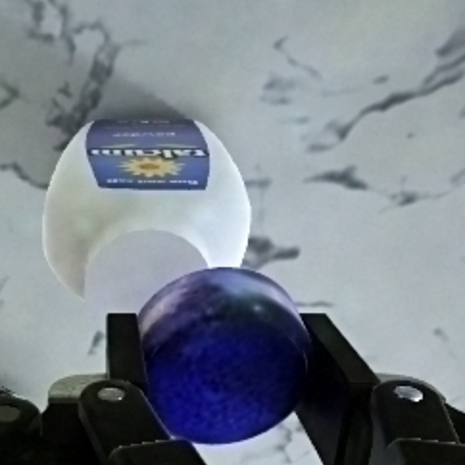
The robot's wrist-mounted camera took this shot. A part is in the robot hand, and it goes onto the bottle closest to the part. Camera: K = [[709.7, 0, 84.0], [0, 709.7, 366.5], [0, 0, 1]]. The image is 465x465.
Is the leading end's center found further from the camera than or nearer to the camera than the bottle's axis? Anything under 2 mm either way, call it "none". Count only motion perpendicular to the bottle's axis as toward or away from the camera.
none
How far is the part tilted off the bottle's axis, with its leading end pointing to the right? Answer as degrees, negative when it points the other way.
-3
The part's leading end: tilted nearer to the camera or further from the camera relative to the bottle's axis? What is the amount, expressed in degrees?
nearer, 7°
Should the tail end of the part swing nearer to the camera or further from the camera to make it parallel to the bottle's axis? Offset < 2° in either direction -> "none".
nearer
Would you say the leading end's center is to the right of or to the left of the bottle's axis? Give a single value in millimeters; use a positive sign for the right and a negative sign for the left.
+15.2
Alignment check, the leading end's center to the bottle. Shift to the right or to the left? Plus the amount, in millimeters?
left, 15.2 mm
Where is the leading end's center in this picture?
x=213, y=341
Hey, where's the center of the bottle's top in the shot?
x=147, y=291
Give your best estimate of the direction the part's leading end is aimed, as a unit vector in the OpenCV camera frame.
[-0.01, -0.59, 0.81]
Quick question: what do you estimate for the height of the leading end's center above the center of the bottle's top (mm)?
36.4 mm
